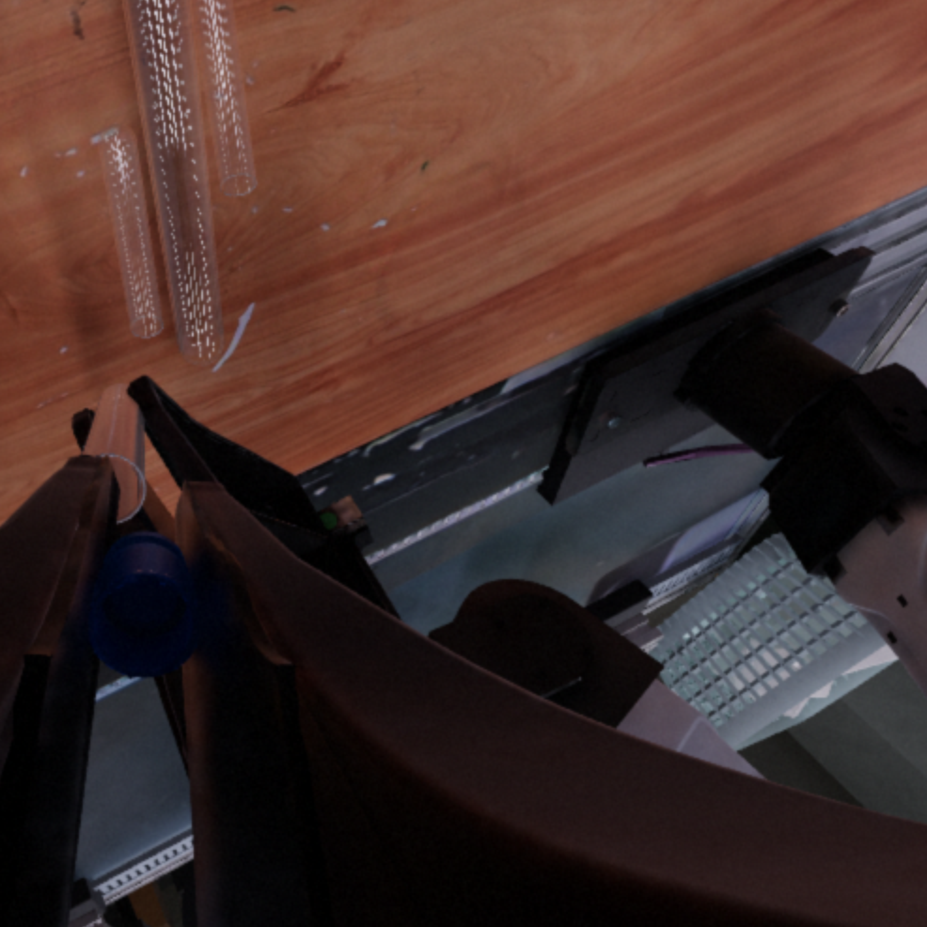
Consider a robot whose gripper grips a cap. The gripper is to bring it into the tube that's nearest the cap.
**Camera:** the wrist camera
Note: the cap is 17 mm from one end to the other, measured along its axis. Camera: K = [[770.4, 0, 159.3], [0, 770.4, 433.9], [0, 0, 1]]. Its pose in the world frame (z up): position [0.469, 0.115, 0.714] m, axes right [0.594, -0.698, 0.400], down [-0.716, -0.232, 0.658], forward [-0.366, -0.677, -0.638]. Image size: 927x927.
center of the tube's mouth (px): [108, 489]
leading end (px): [144, 566]
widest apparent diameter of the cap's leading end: 83 px
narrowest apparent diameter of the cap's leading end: 76 px
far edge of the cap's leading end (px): [141, 604]
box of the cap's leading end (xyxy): [103, 527, 185, 603]
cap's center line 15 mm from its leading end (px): [144, 619]
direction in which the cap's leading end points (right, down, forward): [-0.02, -0.24, 0.97]
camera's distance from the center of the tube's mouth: 12.7 cm
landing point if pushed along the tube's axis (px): [144, 505]
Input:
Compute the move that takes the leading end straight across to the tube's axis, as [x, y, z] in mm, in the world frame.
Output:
[-1.4, 5.2, -3.6]
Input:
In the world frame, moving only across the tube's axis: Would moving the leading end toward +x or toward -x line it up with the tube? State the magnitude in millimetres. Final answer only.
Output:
-x, 1.4 mm
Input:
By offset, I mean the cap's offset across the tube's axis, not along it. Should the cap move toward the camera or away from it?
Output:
toward
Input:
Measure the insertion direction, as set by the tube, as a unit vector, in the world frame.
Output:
[-0.20, -0.59, -0.78]
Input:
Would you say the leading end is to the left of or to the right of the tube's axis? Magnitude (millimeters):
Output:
right, 6.1 mm
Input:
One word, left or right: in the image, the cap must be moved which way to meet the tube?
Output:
left
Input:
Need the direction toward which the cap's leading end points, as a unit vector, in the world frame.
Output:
[-0.19, -0.59, -0.78]
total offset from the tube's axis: 6.5 mm
